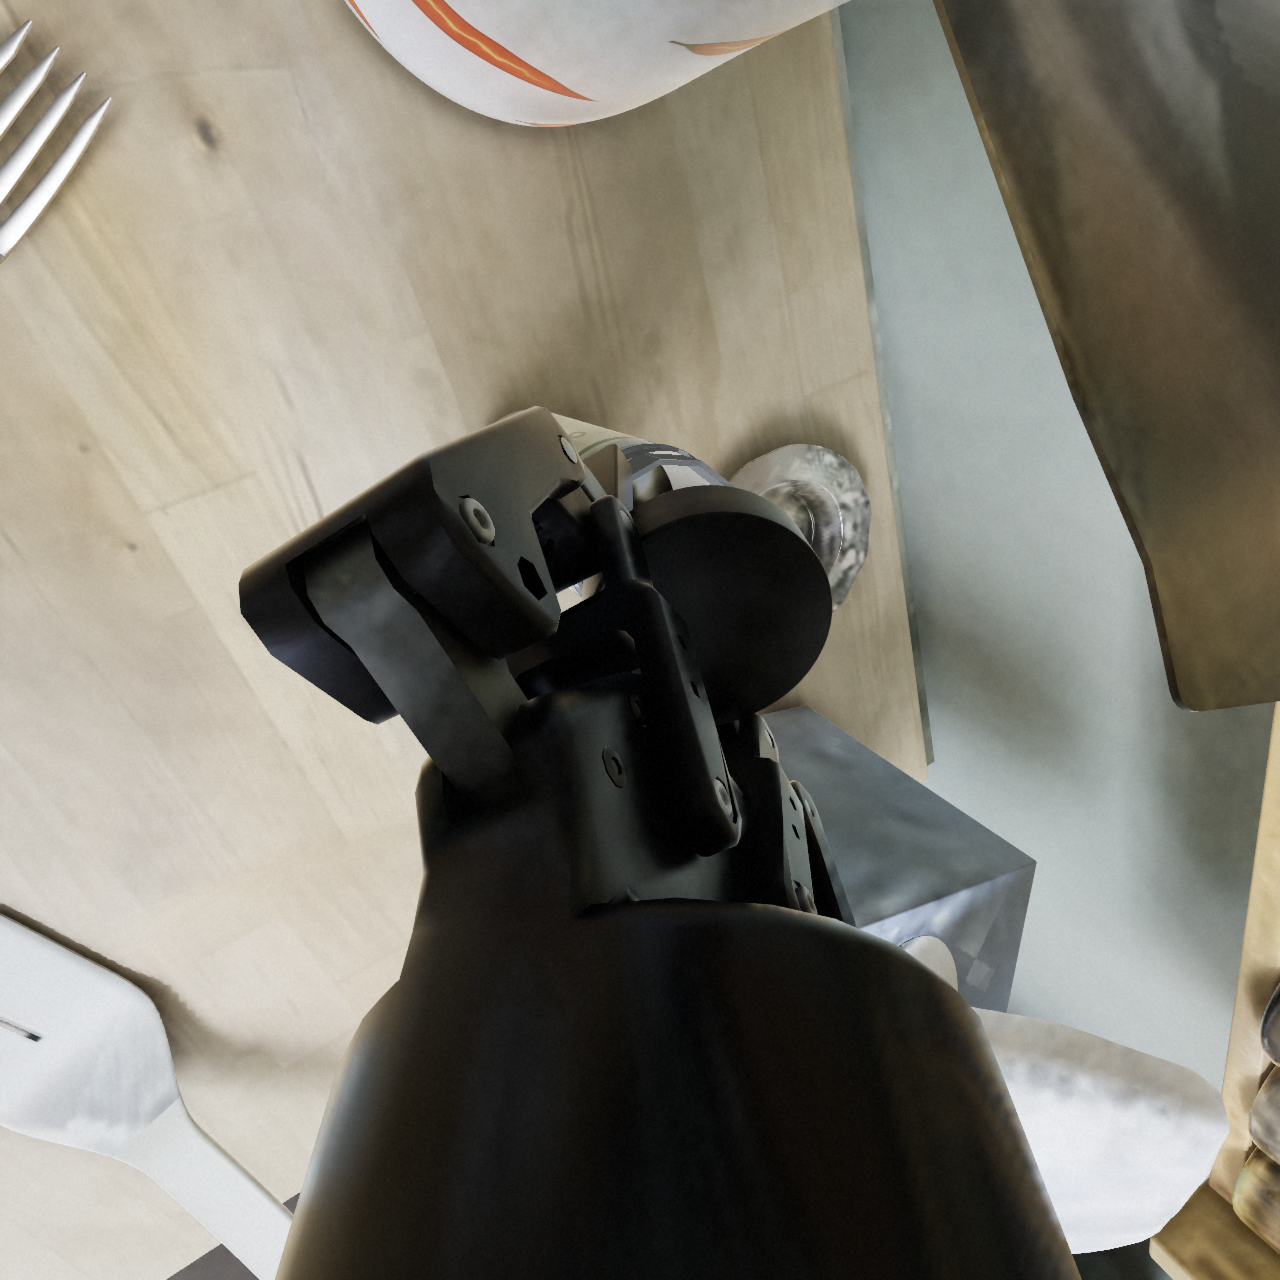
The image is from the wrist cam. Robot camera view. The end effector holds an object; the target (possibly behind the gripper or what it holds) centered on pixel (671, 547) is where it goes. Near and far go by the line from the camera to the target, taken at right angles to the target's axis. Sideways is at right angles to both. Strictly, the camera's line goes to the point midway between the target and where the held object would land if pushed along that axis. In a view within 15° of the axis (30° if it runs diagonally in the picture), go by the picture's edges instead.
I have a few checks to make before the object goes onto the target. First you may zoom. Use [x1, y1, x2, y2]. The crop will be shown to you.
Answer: [460, 280, 950, 770]
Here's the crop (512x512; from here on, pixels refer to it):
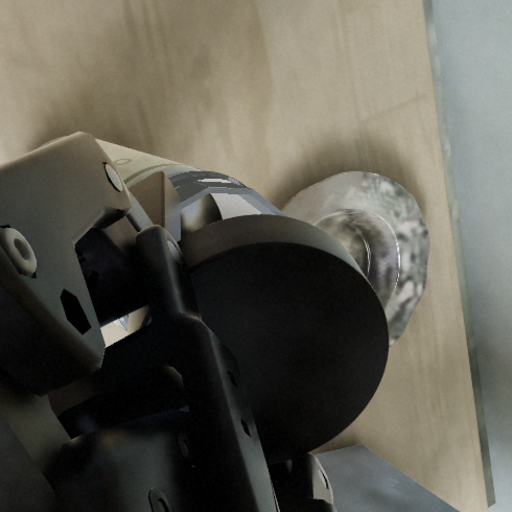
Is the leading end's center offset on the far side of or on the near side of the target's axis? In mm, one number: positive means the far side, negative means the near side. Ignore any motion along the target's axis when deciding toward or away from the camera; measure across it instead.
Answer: -6
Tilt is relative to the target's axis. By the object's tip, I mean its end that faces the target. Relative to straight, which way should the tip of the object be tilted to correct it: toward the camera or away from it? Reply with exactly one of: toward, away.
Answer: toward
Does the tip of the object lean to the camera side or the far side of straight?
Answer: It leans to the far side, by 11°.
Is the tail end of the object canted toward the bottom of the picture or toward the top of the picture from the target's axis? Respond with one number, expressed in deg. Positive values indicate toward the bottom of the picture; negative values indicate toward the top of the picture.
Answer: 19
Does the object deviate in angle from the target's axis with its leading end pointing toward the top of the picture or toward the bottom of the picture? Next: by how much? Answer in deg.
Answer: 19 deg up
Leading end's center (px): x=249, y=330
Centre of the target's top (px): x=221, y=279
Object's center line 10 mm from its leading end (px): x=258, y=355
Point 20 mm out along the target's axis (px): x=264, y=301
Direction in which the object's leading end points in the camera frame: [-0.11, -0.54, 0.83]
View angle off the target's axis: 32 deg
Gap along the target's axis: 28 mm
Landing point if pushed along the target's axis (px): x=188, y=294
